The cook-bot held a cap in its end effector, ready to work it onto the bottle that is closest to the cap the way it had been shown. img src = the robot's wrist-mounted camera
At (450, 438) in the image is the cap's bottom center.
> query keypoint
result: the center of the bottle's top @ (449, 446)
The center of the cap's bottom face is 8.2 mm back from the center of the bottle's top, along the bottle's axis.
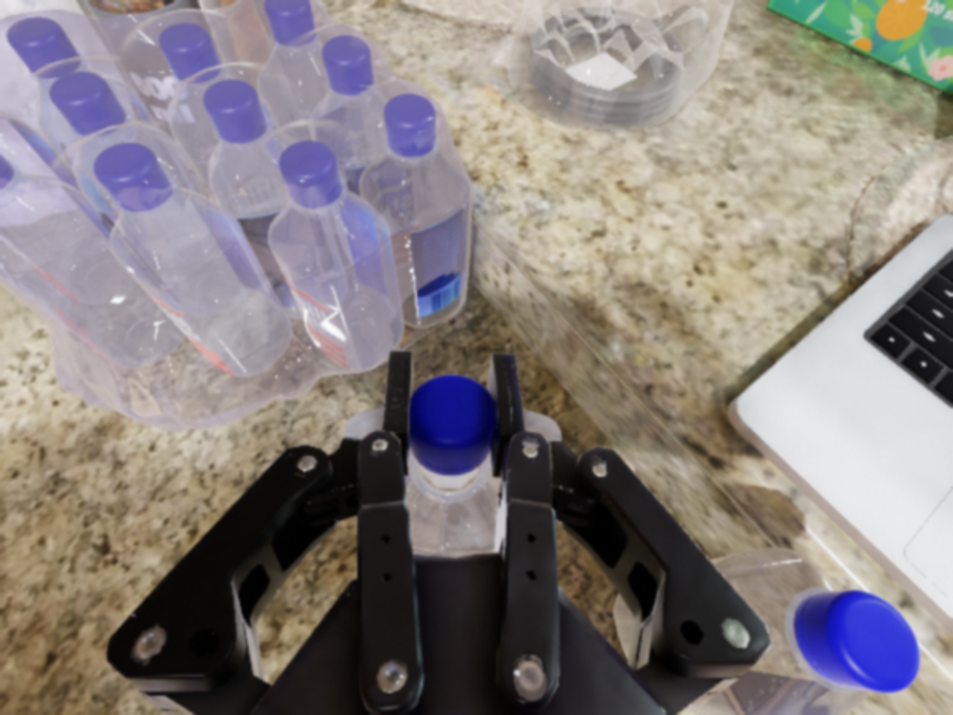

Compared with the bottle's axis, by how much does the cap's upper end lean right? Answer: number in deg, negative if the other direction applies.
1.2

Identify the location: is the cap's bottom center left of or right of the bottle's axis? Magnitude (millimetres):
0.4 mm right

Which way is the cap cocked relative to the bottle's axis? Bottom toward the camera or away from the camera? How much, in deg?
13.4° toward

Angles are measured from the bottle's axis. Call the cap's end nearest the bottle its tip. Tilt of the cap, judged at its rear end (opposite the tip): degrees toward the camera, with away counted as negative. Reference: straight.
-13.4°

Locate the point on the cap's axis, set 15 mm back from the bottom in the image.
(452, 414)

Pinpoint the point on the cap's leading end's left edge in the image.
(409, 438)

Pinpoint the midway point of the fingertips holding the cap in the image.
(450, 373)

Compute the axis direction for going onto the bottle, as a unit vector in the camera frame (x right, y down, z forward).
[-0.05, 0.46, 0.88]

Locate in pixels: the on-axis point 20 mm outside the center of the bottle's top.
(449, 428)

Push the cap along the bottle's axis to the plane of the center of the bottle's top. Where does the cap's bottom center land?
(450, 445)

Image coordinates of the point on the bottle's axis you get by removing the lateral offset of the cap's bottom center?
(449, 439)

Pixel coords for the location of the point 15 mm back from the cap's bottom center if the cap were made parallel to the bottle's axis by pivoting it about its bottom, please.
(451, 424)
